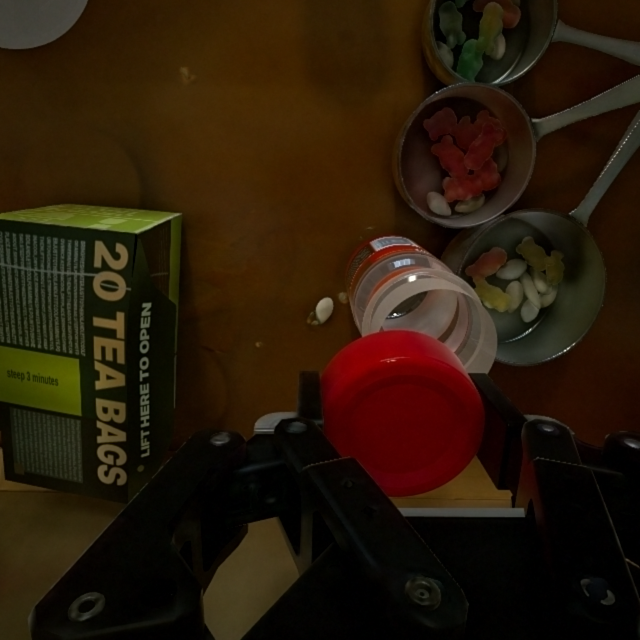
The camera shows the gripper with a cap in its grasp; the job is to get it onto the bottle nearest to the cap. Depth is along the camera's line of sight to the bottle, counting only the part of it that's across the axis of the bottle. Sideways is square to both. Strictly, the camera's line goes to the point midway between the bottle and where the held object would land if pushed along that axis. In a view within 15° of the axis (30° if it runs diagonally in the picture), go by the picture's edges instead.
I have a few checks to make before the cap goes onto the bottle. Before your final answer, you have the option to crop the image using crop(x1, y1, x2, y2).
crop(240, 160, 570, 490)
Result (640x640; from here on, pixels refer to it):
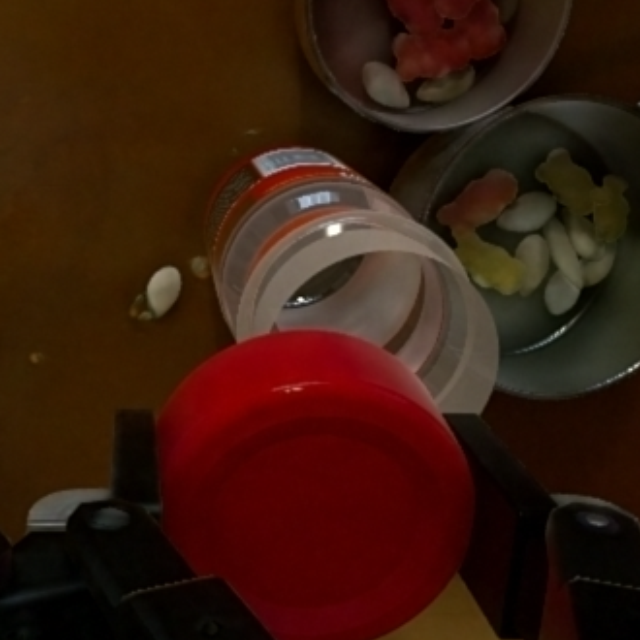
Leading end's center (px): [295, 464]
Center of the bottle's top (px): [359, 334]
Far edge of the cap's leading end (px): [353, 572]
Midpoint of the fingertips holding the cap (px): [290, 454]
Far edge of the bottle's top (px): [404, 429]
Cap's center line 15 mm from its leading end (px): [310, 513]
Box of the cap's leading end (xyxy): [148, 329, 444, 585]
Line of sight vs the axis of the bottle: 23°
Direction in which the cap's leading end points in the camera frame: [-0.01, -0.37, 0.93]
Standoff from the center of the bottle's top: 35.5 mm
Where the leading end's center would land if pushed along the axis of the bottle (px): [270, 389]
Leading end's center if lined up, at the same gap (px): [404, 399]

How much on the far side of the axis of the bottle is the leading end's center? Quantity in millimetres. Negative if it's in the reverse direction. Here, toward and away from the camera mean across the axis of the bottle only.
2.7

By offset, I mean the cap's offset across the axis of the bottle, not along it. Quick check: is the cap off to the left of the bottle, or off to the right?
It's off to the left.

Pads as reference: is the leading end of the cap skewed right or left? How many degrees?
0°
